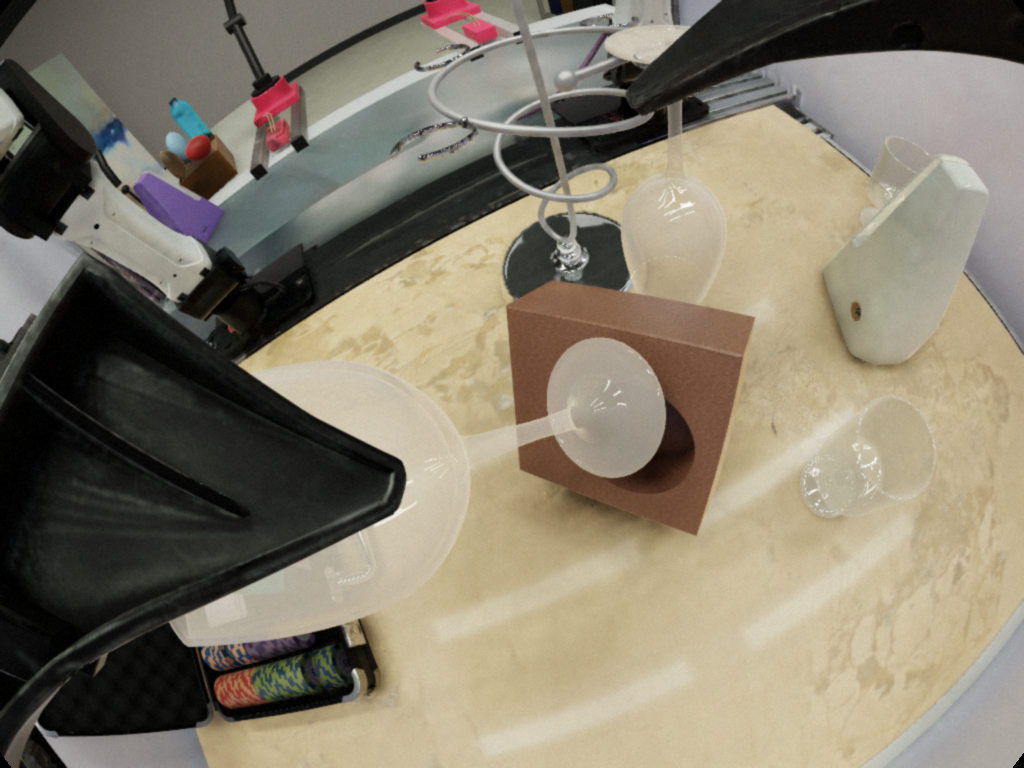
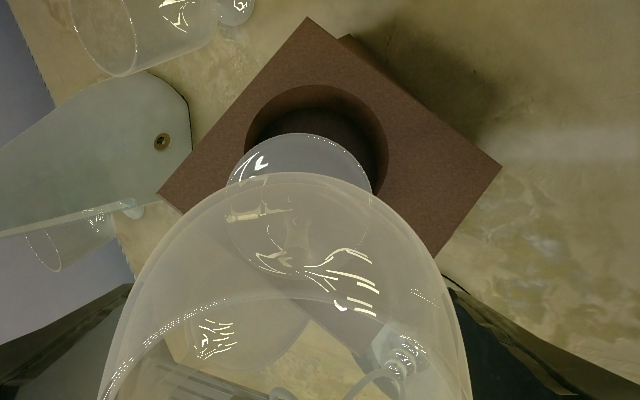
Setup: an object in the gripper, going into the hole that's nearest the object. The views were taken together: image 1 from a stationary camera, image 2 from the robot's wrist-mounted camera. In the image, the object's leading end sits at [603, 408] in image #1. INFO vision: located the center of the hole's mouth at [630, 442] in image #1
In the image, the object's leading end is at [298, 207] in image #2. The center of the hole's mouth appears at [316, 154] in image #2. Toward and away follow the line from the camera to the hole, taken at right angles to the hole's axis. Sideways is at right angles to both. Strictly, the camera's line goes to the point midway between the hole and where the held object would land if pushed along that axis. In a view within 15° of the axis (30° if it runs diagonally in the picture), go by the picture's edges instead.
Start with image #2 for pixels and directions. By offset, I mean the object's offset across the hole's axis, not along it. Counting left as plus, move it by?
-9.4 mm
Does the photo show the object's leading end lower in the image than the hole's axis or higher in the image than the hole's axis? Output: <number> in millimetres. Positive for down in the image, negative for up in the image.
29.9
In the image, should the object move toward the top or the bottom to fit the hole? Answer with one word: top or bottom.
top
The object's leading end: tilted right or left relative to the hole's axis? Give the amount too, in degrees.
Right, 1°
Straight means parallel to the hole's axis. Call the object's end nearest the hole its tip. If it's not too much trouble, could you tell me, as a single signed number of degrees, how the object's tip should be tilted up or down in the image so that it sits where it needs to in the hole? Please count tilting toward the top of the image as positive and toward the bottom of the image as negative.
-20°
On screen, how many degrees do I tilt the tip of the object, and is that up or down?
20°, down
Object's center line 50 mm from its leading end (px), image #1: [537, 429]
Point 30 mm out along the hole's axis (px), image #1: [608, 474]
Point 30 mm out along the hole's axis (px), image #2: [319, 140]
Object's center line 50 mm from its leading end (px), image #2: [297, 234]
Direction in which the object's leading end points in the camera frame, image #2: [-0.02, -0.21, 0.98]
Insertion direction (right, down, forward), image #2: [-0.05, 0.14, 0.99]
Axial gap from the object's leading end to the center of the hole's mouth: 16.3 mm
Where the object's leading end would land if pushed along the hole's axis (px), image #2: [298, 211]
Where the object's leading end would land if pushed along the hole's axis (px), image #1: [616, 393]
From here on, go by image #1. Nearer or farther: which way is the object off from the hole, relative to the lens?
Nearer
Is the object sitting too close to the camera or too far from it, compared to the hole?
Too close
